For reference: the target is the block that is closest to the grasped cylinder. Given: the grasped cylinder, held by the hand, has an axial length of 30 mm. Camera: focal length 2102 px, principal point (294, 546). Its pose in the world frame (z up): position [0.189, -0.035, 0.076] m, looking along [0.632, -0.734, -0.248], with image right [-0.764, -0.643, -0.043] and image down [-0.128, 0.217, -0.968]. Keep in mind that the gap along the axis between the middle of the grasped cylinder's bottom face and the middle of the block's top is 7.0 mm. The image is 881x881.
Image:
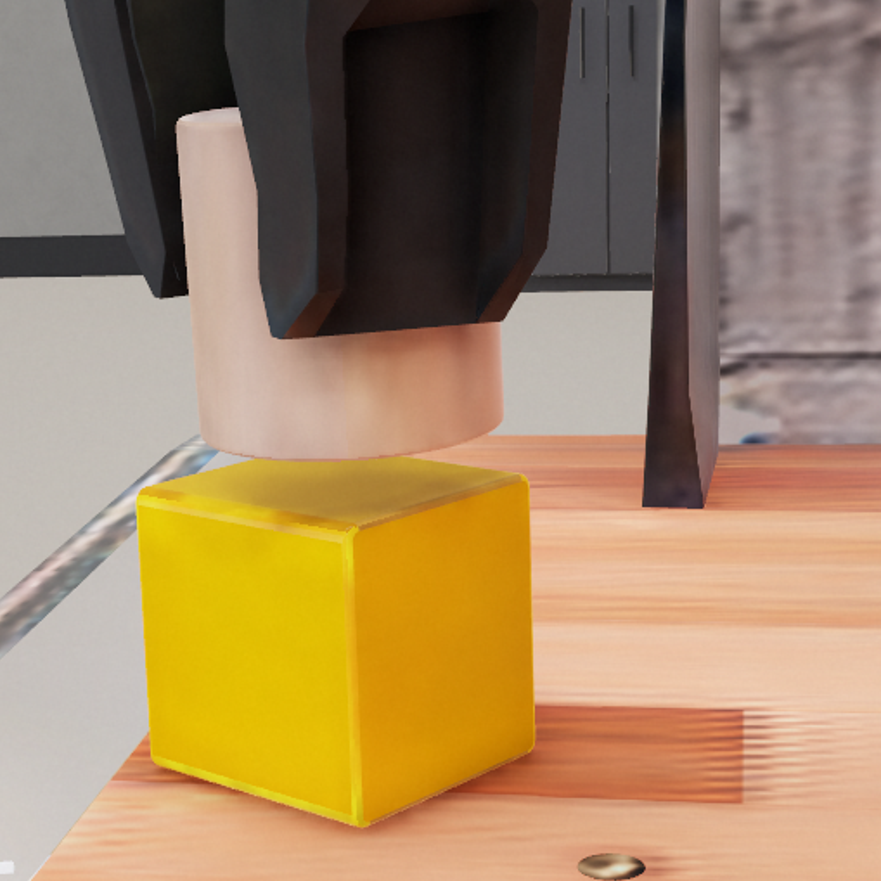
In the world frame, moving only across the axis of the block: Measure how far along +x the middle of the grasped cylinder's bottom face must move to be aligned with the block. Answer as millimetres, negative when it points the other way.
8
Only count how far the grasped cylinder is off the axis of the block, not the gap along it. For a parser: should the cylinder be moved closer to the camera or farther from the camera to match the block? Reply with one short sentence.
It should be moved farther from the camera.
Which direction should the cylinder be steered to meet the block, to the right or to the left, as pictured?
It should be steered to the left.
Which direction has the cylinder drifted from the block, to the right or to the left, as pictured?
It has drifted to the right.
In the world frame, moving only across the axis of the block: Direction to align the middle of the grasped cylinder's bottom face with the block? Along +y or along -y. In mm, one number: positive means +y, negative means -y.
-6
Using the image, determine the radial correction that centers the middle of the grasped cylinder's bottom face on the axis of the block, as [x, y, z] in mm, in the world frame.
[7.5, -5.8, 0.0]
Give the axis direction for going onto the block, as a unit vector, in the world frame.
[0.00, 0.00, -1.00]
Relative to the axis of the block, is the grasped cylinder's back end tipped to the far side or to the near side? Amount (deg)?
Near side, 1°
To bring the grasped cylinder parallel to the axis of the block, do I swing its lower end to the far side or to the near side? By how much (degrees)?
Near side, 1°
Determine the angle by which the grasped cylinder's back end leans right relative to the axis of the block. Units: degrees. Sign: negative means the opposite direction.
-1
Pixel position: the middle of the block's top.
(331, 479)
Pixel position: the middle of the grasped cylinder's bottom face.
(351, 428)
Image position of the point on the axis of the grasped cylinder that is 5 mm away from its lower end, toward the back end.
(348, 376)
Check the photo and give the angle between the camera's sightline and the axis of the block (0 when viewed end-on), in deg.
77°
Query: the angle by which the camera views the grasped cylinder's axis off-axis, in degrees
78°
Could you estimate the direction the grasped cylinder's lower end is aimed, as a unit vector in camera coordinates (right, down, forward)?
[0.06, 0.96, 0.27]
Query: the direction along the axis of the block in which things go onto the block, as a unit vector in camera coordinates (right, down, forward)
[0.04, 0.97, 0.25]
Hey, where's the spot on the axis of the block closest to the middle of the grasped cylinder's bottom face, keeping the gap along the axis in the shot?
(329, 410)
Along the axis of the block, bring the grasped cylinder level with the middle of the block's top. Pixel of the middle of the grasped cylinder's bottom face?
(354, 499)
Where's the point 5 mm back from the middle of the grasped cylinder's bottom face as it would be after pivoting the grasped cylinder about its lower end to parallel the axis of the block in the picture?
(350, 376)
